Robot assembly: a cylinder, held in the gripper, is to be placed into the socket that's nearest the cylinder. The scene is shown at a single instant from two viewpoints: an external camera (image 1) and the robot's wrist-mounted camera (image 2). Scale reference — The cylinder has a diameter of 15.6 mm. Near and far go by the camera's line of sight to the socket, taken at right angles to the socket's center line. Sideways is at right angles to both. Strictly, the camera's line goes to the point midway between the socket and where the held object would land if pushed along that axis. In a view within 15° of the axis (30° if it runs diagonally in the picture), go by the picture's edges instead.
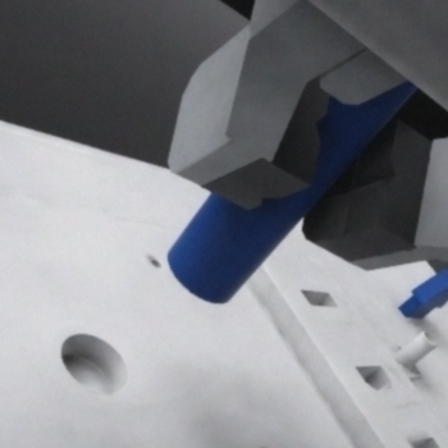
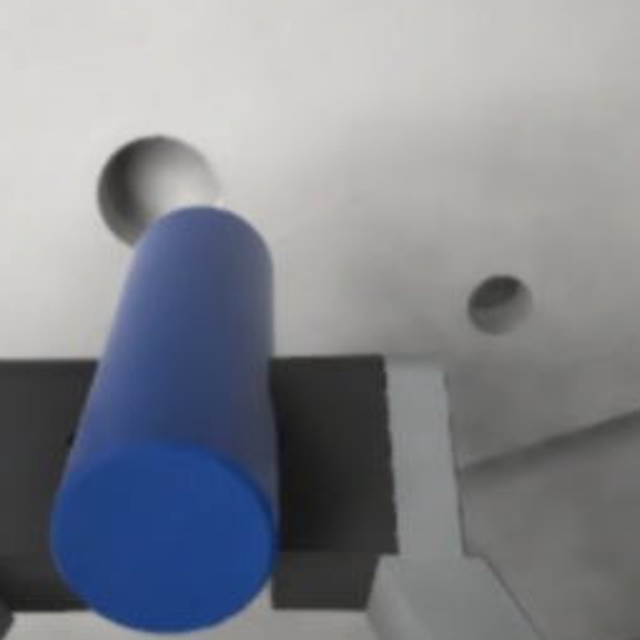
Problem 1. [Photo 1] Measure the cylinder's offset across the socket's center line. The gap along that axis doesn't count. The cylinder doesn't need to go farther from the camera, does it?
No, it doesn't.

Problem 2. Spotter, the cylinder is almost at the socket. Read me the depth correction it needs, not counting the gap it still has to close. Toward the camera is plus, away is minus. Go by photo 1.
+4.8 mm

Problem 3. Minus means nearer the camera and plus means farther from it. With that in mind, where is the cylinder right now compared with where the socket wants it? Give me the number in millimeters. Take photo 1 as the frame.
+4.8 mm

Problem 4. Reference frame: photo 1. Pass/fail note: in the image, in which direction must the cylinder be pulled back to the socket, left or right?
Left

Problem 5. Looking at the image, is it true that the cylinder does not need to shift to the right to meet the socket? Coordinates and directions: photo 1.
Yes

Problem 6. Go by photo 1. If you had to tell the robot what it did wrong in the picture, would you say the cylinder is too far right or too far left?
I'd say it's too far right.
